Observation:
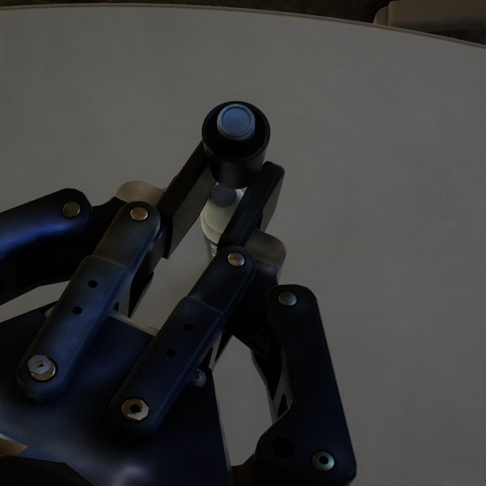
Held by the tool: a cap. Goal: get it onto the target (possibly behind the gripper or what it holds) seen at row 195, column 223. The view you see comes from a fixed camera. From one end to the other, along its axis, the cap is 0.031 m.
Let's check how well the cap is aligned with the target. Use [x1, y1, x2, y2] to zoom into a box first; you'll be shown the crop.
[170, 110, 300, 240]
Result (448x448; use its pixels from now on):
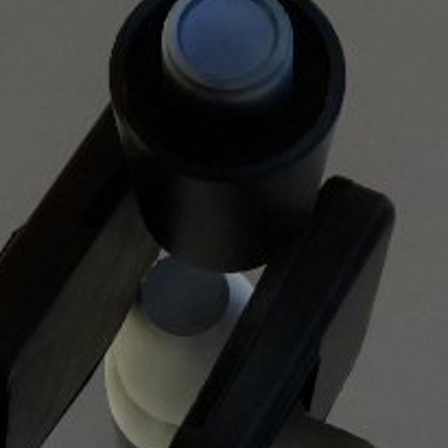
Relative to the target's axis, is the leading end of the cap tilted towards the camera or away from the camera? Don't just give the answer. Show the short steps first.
If it were straight, the cap would be seen about 20° from end-on
It's seen about 24° from end-on
Its back end leans 24 - 20 = 4° away from the camera, so its leading end points towards the camera
Answer: Towards
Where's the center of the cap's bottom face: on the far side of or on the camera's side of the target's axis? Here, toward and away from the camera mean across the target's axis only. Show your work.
Leading end at (226, 194), target at (185, 294)
Gap along the axis ≈ 15.1 mm
Pushed straight on, it lands at (228, 250)
Its miss has a component of 40.5 px away from the camera
Scale that way ≈ 10.46 px/mm
Offset = 40.5 / 10.46 = 3.9 mm
Answer: Far side
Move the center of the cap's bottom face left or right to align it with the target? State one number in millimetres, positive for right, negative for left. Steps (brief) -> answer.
Leading end at (226, 194), target at (185, 294)
Gap along the axis ≈ 15.1 mm
Pushed straight on, it lands at (228, 250)
Its miss has a component of 46.3 px right
Scale that way ≈ 11.01 px/mm
Offset = 46.3 / 11.01 = 4.2 mm
Answer: -4.2
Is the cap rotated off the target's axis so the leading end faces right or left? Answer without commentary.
Left
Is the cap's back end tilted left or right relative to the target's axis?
Right
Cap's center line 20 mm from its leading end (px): (227, 92)
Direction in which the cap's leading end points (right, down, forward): [-0.01, 0.34, 0.94]
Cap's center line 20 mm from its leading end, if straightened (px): (221, 111)
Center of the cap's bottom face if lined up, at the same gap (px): (180, 240)
